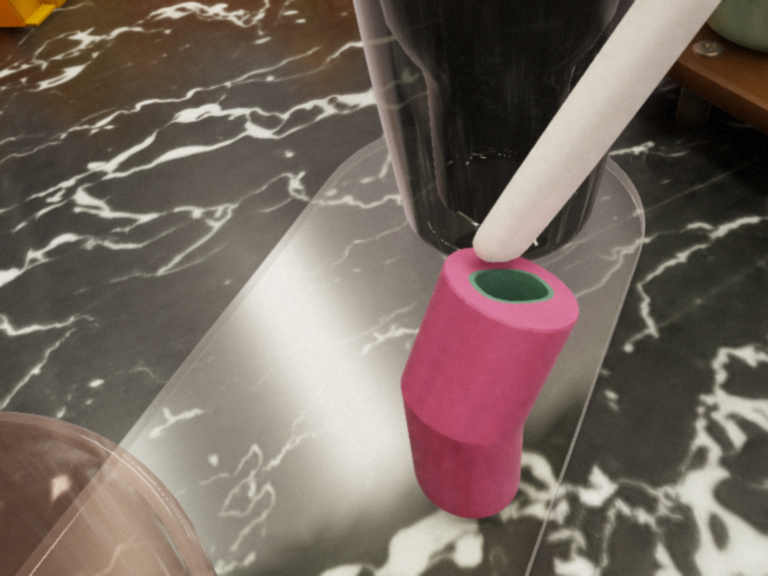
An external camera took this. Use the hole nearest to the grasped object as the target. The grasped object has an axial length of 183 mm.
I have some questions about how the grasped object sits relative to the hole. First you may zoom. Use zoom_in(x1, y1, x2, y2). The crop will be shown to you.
zoom_in(310, 0, 720, 410)
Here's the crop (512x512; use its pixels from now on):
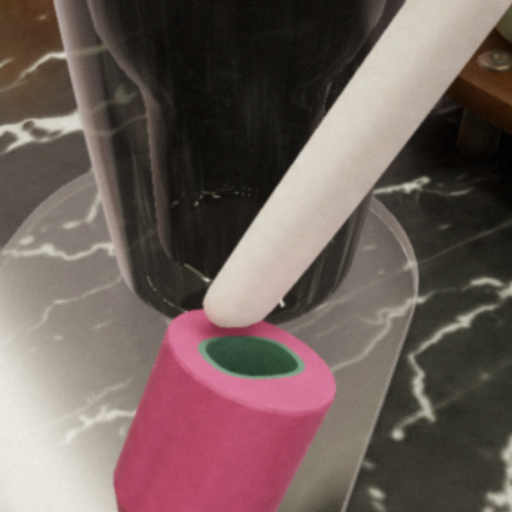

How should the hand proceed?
Swing the grasped object's back end 12 degrees left and 5 degrees to the far side, pivoting on its leading end. Move the grasped object 6 mm right and 4 mm to the near side. Then guide it straight in.
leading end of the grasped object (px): [222, 323]
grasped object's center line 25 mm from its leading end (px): [309, 205]
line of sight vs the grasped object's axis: 60 degrees
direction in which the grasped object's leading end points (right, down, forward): [-0.43, 0.68, 0.60]
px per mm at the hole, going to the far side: 2.8
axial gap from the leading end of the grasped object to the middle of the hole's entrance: 1 mm
